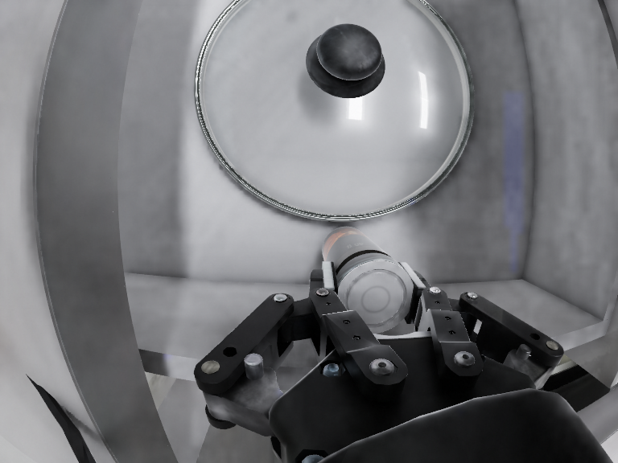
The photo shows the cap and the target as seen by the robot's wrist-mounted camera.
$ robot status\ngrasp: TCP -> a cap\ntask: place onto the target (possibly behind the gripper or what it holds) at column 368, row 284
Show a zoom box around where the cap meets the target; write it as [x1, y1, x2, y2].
[270, 200, 420, 350]
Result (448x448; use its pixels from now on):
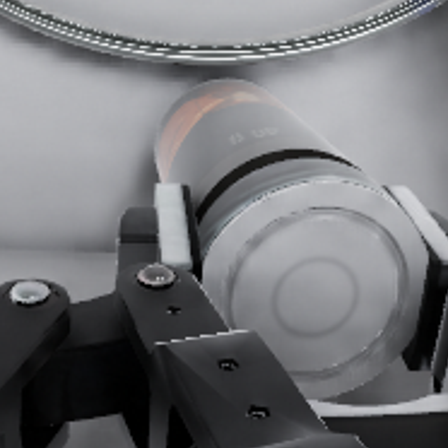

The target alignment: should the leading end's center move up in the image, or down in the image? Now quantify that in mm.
0.3 mm down

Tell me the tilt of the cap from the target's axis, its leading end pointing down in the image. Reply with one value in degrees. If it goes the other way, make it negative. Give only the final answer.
-3

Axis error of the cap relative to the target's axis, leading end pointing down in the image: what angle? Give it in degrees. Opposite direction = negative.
-3
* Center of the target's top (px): (292, 253)
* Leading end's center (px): (299, 266)
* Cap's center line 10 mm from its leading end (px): (312, 291)
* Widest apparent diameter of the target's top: 215 px
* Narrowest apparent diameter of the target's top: 194 px
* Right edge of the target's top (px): (394, 249)
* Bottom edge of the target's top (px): (285, 351)
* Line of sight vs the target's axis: 24°
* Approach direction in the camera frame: [-0.02, -0.17, 0.99]
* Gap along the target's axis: 7.5 mm
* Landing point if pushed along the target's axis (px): (291, 252)
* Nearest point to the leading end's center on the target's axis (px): (301, 268)
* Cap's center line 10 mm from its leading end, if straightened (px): (312, 288)
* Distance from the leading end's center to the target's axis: 0.4 mm
